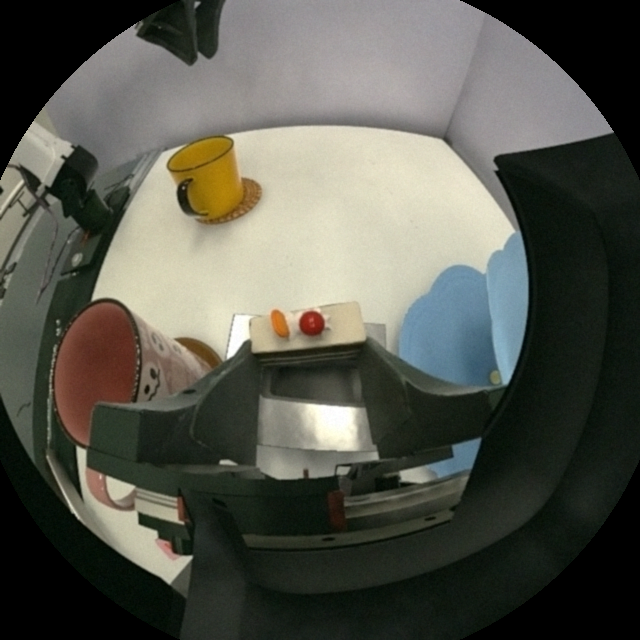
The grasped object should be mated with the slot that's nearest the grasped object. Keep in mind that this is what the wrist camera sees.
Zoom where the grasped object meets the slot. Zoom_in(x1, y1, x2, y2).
zoom_in(180, 220, 430, 470)
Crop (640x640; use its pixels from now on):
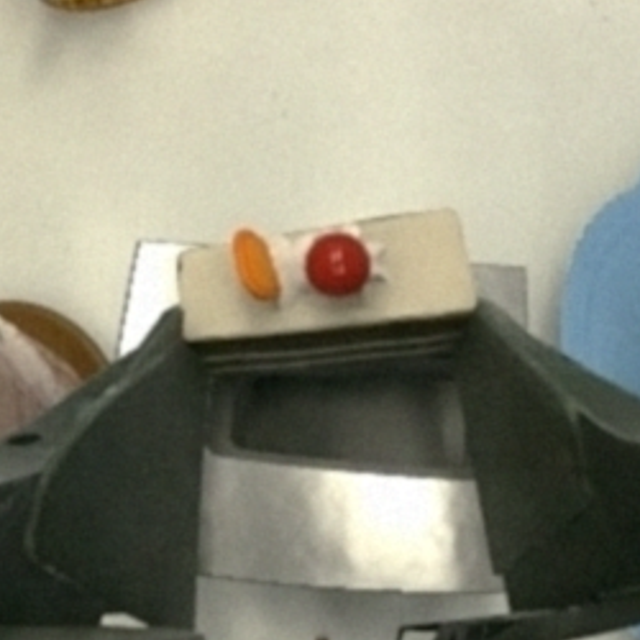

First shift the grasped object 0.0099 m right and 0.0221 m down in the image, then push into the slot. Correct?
Not yet. Turn the grasped object 12° clockwise, as seen from its top. Then make that move, and push it straight in.

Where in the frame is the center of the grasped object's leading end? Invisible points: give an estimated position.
(324, 324)

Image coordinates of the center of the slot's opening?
(360, 409)

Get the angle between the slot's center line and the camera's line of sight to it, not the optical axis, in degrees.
9°

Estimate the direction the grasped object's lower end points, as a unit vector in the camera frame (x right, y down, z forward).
[-0.05, 0.41, 0.91]

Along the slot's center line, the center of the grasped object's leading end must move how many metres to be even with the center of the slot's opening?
Hard to tell when looking along the axis: about 0.0000 to 0.0160 m. A side view would settle it.

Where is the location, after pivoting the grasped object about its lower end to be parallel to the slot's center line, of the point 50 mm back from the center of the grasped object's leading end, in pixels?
(319, 250)

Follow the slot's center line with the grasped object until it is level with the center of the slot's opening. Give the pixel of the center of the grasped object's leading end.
(324, 330)
